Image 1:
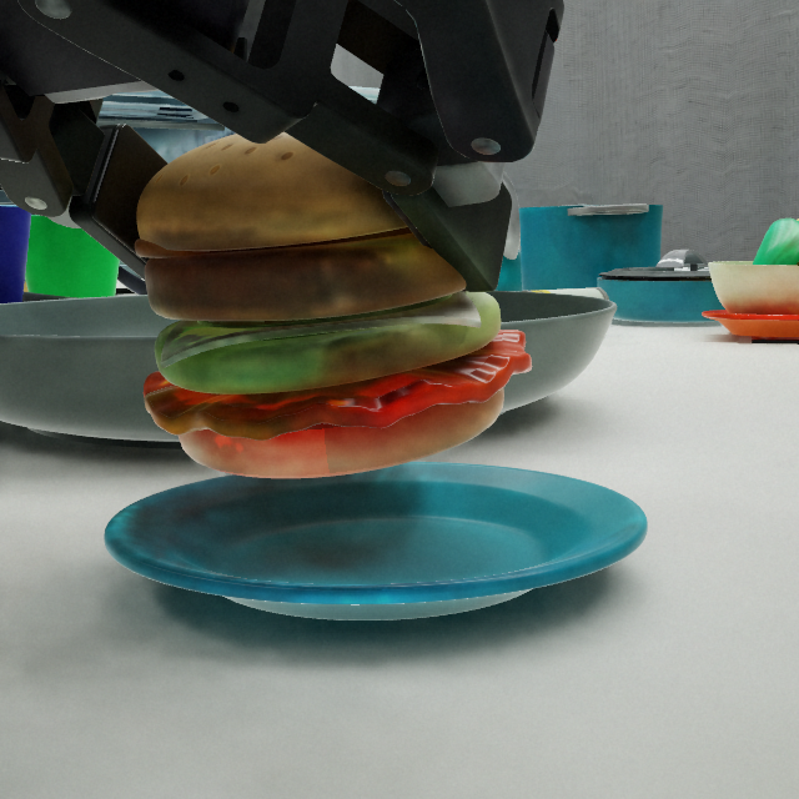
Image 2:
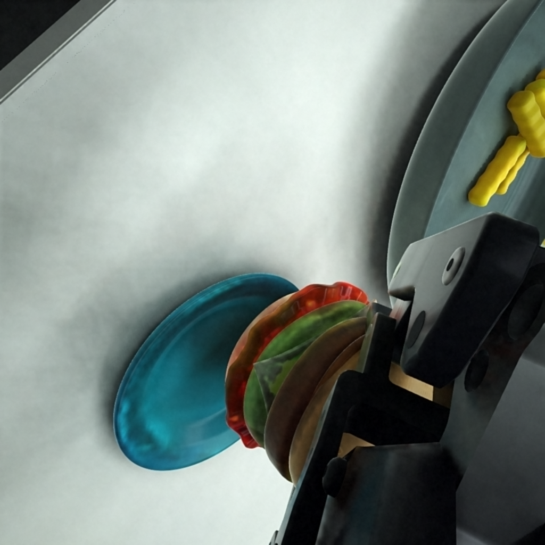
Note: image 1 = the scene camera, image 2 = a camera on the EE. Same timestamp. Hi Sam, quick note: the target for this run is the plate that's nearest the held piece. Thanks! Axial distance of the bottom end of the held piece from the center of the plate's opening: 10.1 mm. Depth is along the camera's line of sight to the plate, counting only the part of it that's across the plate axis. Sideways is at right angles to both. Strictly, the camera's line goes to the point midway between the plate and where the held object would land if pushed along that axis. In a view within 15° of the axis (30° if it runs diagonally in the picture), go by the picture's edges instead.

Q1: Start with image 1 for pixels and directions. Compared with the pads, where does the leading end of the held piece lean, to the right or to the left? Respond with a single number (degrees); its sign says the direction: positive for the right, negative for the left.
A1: 0
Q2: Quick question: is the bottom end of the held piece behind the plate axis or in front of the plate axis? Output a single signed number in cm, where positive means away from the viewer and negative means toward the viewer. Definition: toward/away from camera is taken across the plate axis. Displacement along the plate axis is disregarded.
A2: 2.4
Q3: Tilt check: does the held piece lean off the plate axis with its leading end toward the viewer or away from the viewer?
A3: Away
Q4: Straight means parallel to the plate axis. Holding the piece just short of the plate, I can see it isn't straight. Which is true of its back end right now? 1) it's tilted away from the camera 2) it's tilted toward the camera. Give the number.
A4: 2
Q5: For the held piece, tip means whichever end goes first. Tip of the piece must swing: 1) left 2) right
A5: 1
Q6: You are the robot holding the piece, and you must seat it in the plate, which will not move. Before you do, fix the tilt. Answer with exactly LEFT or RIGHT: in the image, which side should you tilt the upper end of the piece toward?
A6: RIGHT
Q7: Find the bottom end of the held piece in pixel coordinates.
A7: [341, 437]
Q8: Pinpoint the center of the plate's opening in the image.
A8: [376, 510]
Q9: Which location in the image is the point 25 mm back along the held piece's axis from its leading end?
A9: [327, 317]
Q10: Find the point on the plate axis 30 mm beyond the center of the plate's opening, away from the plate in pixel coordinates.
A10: [373, 351]
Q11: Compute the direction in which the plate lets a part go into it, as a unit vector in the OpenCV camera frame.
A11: [0.02, 0.99, 0.14]
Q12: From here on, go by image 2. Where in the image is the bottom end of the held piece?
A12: [285, 353]
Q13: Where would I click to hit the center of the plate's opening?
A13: [229, 377]
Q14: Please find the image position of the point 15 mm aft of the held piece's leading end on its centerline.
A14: [307, 372]
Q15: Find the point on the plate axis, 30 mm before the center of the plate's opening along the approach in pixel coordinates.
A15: [273, 423]
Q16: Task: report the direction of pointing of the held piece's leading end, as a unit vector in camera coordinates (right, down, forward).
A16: [-0.58, -0.38, 0.72]
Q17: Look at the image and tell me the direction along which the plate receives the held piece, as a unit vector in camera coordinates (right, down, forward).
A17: [-0.64, -0.43, 0.64]
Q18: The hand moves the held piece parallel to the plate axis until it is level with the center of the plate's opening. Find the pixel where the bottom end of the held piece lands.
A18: [271, 341]
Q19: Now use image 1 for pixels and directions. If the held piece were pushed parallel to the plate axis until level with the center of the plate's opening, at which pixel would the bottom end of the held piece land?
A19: [343, 485]
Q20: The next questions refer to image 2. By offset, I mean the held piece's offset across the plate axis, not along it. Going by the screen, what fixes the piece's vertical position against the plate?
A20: Bring it lower
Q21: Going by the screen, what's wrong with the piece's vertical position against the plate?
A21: It's high
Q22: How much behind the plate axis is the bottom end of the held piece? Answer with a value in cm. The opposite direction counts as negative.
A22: 0.6
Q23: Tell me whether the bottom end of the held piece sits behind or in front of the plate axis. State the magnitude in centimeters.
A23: 0.6 cm behind
